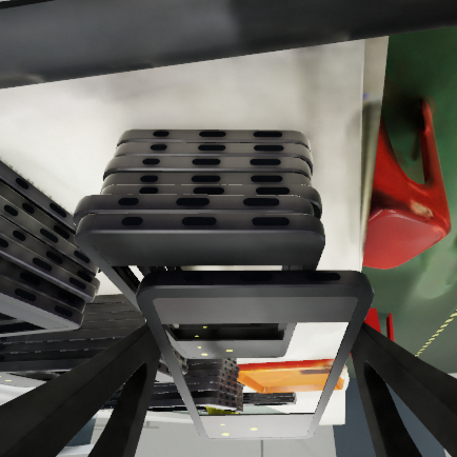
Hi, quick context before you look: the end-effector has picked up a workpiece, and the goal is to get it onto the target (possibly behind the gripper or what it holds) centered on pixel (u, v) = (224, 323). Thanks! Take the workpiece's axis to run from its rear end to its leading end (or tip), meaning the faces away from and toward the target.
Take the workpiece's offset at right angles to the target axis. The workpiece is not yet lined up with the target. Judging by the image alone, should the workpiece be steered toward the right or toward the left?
Toward the left

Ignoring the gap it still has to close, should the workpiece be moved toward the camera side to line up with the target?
Yes

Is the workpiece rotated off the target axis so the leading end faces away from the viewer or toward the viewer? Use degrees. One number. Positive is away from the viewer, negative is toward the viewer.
14.3

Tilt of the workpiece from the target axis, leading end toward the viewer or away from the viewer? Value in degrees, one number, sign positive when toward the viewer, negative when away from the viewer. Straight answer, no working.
-14.3

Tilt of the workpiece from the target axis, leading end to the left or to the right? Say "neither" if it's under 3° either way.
neither

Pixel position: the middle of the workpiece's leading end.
x=256, y=375

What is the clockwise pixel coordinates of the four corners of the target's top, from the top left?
x=59, y=230, x=332, y=230, x=285, y=358, x=183, y=359

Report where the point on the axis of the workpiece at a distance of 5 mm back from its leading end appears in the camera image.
x=256, y=385

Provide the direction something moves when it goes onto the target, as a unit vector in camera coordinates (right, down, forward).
[-0.02, -0.85, 0.53]

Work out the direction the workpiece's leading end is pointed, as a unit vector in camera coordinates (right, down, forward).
[-0.02, -0.69, 0.72]

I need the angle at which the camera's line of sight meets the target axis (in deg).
72.0°

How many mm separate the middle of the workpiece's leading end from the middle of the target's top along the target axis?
23.2 mm

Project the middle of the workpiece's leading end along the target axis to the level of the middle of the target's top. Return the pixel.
x=256, y=330

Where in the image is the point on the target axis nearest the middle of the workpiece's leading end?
x=221, y=371

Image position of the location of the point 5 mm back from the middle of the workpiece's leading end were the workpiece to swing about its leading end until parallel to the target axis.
x=256, y=386

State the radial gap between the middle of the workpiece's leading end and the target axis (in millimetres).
20.4 mm
